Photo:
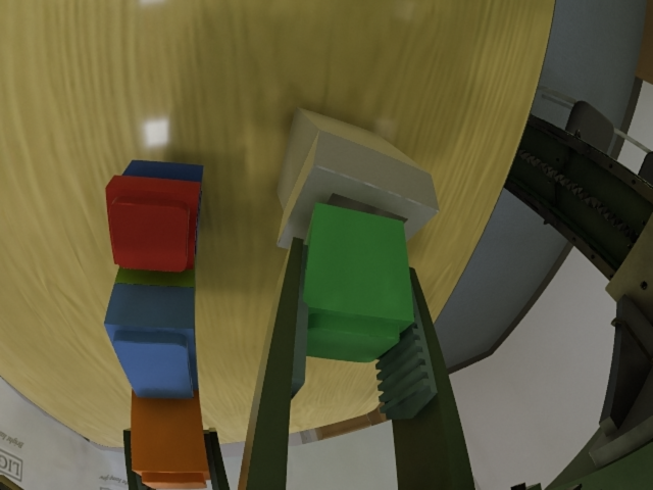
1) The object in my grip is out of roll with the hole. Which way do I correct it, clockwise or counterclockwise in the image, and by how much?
Clockwise, by 9°.

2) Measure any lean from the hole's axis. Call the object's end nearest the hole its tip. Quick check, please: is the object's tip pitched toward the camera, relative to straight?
No

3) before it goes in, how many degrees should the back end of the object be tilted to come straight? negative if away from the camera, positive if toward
-4°

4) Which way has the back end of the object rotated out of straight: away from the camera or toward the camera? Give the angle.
Toward the camera, 4°

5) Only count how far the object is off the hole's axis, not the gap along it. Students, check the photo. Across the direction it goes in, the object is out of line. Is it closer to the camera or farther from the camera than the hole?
Closer

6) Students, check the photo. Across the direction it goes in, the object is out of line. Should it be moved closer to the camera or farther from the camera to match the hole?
Farther

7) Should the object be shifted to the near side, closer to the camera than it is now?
No

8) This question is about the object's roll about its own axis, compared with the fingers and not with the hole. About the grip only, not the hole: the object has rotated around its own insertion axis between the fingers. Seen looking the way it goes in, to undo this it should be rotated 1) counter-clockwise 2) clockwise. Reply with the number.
2

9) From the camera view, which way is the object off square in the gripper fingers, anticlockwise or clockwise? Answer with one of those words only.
anticlockwise

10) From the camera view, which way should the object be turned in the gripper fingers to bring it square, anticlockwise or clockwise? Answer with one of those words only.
clockwise

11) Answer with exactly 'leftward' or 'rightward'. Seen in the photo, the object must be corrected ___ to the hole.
rightward
